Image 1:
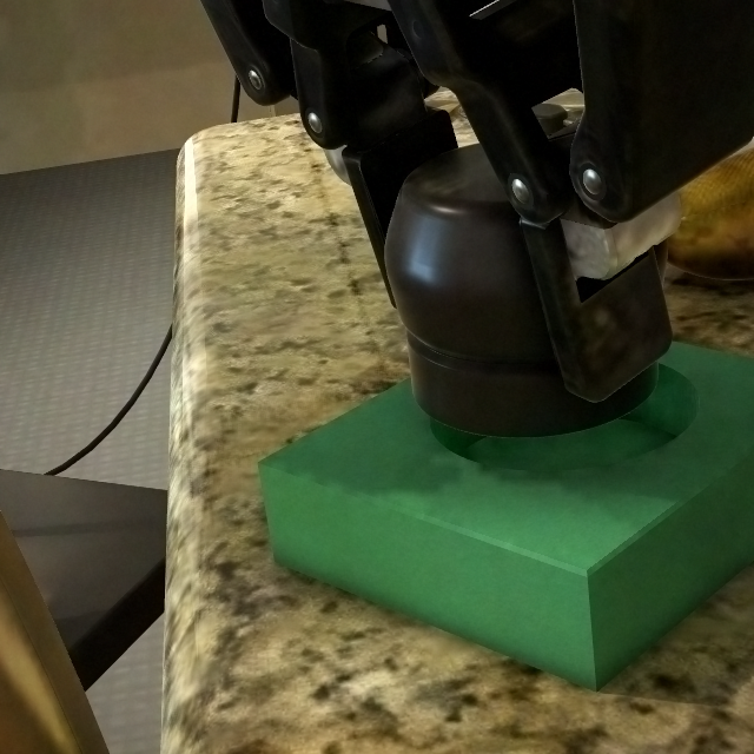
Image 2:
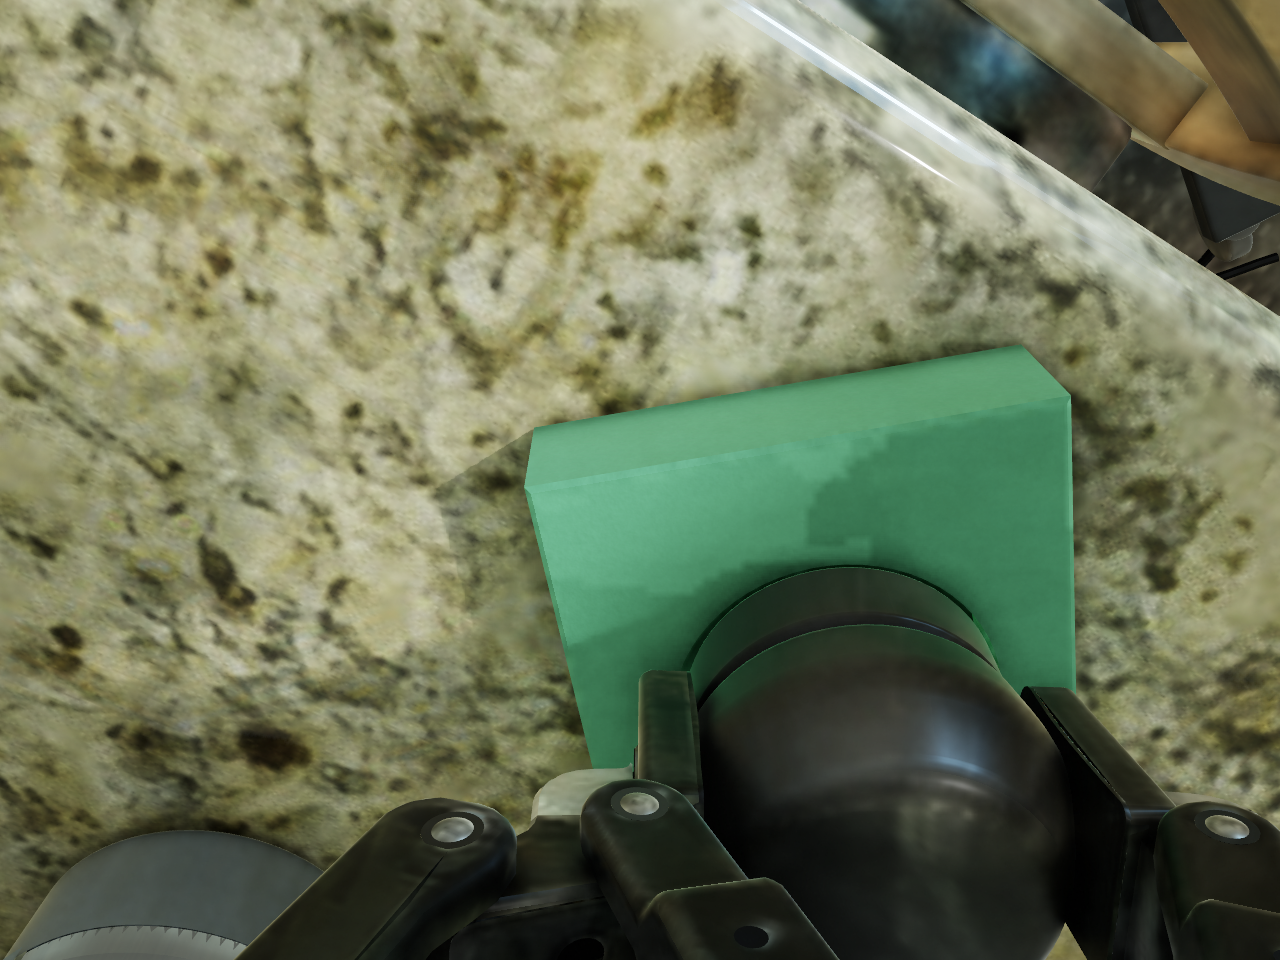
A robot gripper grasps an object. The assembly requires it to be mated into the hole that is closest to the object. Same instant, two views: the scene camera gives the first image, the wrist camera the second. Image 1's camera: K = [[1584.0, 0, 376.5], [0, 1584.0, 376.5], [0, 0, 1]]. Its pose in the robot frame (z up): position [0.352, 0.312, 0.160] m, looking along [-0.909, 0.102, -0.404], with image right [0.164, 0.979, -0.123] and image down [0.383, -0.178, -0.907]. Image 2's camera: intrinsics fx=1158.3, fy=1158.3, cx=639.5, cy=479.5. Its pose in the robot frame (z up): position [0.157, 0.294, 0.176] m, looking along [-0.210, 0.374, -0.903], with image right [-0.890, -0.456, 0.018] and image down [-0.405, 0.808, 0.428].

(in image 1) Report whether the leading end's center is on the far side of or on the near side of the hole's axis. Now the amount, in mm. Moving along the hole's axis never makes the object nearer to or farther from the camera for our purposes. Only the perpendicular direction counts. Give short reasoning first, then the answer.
Image 1: leading end at (534, 382), hole at (563, 407)
Image 2: leading end at (839, 700), hole at (837, 709)
Let g be the gap along the axis, d the offset away from image 1's camera, and s the offset to the right in image 1
s ≈ -5.1 mm
In image 1 it looks 5.2 mm out along the axis: 0.9 g + 0.43 d = 5.2
In image 2 it looks 0.6 mm across the axis (right is positive): 0.54 d - 0.84 s = 0.6
Solving: g = 9.0 mm, d = -6.8 mm
Final answer: Near side, 6.8 mm

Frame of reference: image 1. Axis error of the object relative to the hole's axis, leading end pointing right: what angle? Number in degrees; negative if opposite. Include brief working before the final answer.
Leading end at (534, 382)
20 mm back along its center line: (528, 286)
If it were straight, that would be at (525, 286)
The difference has a component of 2.5 px right
At about 5.35 px/mm, that's 2.5 / 5.35 = 0.5 mm
Its back end leans asin(0.5 / 20) = 1° that way, so its leading end points left
Final answer: -1
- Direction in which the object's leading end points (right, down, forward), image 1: [0.10, 0.90, 0.42]
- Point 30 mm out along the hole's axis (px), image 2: (874, 840)
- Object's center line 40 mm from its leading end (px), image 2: (886, 901)
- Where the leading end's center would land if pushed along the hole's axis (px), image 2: (829, 666)
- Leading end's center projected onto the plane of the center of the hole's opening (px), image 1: (538, 424)

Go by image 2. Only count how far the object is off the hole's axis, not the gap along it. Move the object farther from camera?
Yes

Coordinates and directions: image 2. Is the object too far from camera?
No
